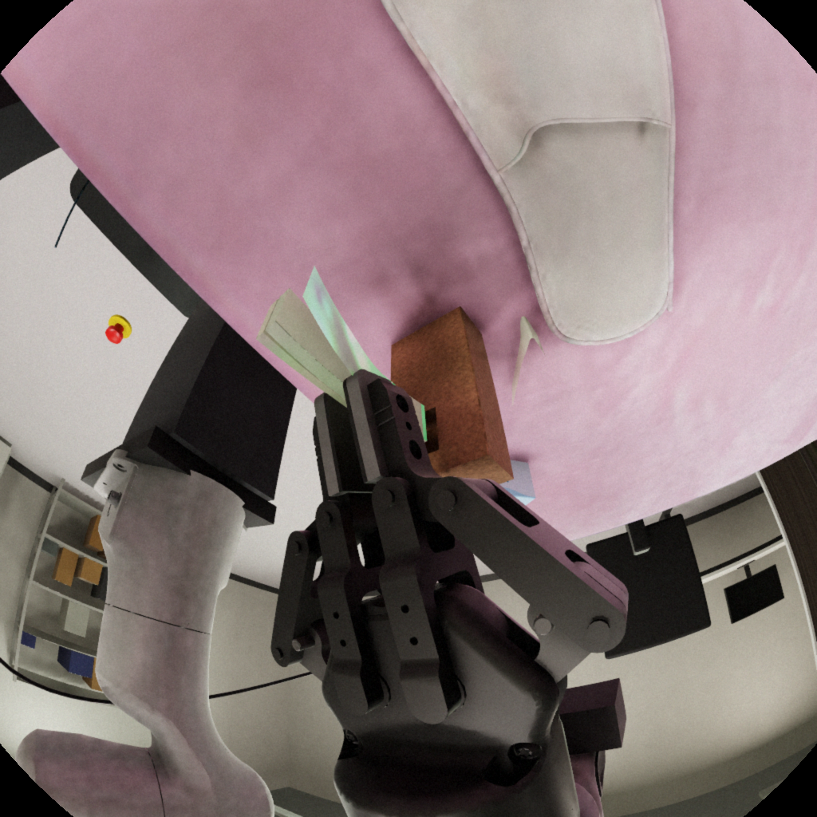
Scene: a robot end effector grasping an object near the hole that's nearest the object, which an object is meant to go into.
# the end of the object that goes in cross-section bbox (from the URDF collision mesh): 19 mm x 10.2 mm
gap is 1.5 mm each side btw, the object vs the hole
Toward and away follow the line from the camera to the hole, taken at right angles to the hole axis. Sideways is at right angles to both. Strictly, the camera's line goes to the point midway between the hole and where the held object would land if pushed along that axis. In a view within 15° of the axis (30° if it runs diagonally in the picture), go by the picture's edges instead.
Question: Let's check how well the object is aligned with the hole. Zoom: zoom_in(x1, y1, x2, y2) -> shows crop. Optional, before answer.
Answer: zoom_in(310, 340, 480, 510)
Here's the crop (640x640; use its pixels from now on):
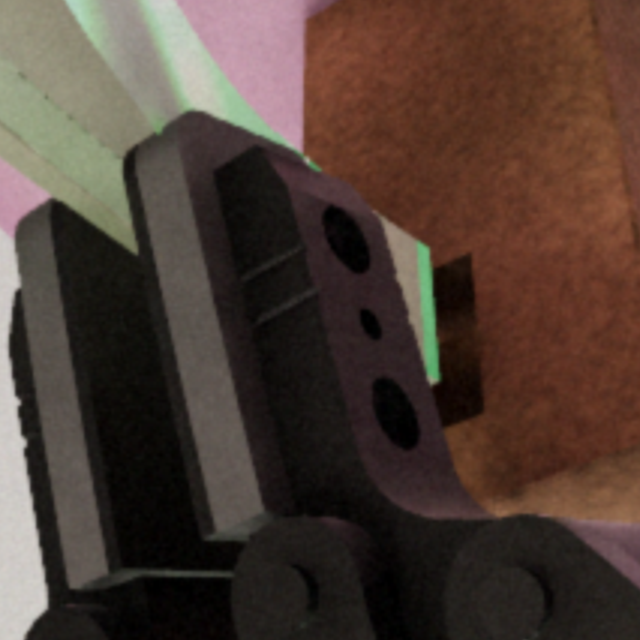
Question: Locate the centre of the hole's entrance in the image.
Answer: [427, 350]
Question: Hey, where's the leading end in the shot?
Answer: [399, 329]
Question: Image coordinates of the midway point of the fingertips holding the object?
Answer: [179, 251]
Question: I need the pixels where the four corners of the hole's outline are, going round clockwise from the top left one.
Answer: [378, 294], [471, 251], [484, 412], [382, 453]
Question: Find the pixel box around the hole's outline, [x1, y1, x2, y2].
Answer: [378, 251, 484, 453]
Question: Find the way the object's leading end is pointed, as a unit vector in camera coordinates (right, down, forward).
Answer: [0.60, 0.51, 0.62]
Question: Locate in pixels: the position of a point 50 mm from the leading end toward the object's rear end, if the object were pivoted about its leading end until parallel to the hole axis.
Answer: [81, 70]
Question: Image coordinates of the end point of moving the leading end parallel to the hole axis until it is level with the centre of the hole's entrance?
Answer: [414, 340]
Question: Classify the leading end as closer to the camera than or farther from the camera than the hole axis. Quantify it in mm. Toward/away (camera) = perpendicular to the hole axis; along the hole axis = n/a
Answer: farther, 3 mm
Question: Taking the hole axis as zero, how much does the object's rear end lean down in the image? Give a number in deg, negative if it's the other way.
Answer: 0
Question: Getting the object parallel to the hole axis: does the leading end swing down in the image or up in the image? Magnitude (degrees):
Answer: 0 degrees
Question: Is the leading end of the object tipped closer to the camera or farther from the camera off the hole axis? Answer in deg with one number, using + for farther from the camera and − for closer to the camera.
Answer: -1
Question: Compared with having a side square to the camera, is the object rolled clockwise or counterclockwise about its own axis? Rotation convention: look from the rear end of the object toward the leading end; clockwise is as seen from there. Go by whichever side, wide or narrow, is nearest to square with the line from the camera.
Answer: clockwise
